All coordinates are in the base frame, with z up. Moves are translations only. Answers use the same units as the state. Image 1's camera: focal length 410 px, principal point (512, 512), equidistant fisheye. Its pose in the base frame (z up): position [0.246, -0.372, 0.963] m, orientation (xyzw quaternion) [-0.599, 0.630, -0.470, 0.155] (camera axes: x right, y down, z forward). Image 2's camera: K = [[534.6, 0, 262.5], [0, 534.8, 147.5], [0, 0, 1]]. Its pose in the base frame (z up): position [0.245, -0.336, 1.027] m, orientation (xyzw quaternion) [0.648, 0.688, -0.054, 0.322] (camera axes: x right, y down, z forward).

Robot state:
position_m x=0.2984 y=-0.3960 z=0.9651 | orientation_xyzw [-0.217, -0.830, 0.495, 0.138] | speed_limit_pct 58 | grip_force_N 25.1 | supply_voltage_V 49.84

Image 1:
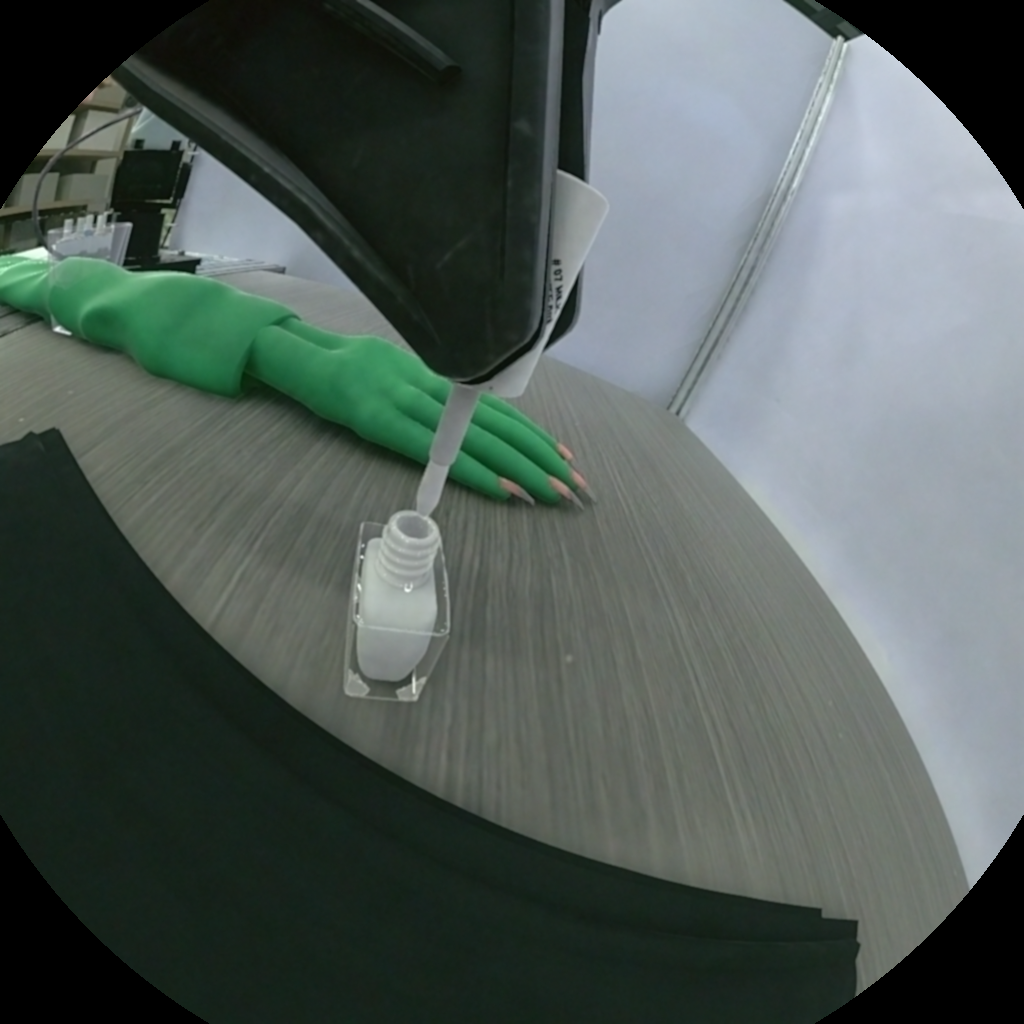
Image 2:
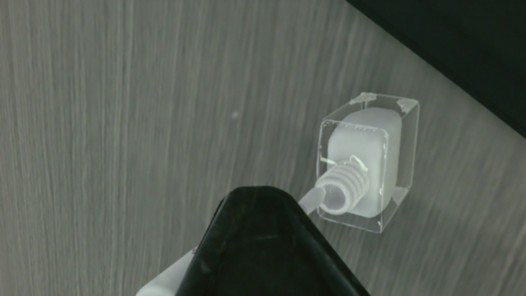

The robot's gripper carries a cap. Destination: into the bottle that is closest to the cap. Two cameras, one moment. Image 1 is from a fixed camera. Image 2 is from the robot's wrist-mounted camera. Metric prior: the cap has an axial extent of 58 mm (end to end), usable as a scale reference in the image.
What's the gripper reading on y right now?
-0.3960 m
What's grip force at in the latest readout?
25.1 N
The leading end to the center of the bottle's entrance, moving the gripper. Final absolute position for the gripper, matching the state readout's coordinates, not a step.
x=0.3035 y=-0.3966 z=0.9581
